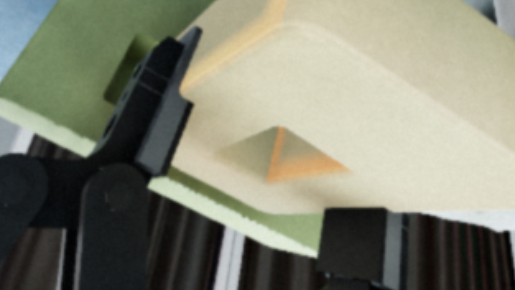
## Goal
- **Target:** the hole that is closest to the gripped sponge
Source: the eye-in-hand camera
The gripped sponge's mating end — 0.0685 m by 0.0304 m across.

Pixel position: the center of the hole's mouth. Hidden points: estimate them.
(195, 103)
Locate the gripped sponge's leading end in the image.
(205, 138)
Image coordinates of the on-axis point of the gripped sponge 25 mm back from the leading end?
(239, 128)
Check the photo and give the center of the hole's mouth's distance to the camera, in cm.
16.6 cm
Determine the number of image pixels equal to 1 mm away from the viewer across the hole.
2.2
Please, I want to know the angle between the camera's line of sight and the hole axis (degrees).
25
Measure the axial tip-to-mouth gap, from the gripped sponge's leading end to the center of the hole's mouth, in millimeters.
4.3
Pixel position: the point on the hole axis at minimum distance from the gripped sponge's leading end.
(199, 101)
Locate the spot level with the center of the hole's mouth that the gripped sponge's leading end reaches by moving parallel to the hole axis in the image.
(201, 139)
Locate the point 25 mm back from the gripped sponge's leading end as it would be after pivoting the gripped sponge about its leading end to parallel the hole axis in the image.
(236, 131)
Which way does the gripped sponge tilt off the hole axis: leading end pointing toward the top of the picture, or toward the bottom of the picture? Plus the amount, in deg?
1° down
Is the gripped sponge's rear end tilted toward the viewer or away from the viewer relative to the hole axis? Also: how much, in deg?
4° away
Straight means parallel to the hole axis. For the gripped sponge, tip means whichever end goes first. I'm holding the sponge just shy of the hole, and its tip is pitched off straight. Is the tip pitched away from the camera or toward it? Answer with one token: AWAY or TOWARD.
TOWARD
